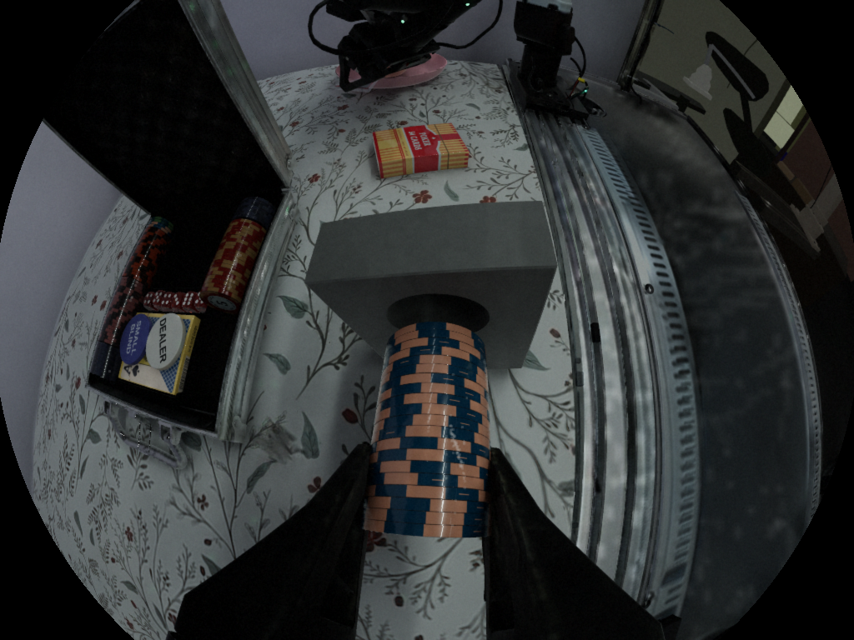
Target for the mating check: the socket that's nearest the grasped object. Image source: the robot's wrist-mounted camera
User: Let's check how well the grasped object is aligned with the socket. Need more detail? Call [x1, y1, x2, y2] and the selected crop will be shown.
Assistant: [250, 220, 580, 550]
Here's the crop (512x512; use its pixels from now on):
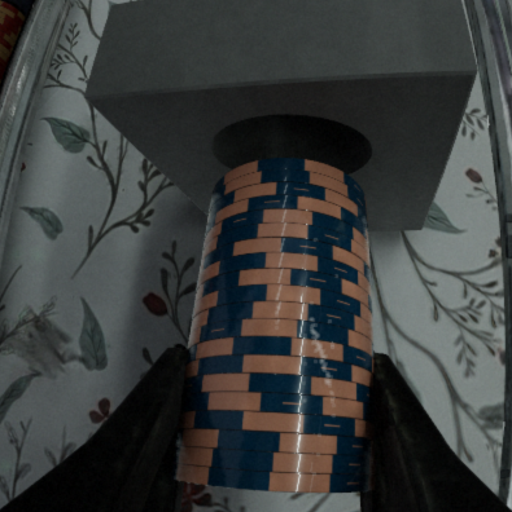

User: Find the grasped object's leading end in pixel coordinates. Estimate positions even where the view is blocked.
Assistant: (288, 206)

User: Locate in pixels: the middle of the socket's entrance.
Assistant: (291, 153)

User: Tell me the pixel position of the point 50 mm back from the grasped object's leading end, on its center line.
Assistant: (278, 404)

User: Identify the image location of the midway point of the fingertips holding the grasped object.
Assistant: (279, 376)

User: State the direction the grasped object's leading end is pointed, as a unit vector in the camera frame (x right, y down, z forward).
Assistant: [0.06, -0.76, 0.65]

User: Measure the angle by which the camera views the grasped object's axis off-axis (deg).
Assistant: 56.0°

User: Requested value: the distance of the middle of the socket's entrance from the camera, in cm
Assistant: 11.9 cm

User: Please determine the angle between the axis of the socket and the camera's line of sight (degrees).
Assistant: 65.5°

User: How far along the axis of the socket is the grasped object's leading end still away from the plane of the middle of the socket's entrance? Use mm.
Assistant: 12.5 mm

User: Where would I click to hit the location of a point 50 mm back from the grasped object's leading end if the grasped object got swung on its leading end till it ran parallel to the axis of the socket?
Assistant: (279, 405)

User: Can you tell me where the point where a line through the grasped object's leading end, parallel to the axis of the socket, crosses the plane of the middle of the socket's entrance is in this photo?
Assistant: (290, 162)

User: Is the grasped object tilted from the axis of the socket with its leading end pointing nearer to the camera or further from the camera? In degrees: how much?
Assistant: further, 16.0°

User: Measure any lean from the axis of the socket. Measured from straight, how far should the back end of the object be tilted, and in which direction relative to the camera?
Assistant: 16.0°, away from the camera

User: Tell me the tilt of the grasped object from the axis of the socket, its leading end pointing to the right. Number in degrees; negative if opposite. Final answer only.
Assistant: +0.4

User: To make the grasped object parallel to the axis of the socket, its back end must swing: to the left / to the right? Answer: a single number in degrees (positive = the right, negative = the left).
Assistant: +0.4

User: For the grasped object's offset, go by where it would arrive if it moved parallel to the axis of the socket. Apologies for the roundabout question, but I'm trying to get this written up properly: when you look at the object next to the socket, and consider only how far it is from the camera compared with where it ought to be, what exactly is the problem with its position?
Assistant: It's too far from the camera

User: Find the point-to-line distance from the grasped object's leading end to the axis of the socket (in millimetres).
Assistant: 5.5 mm
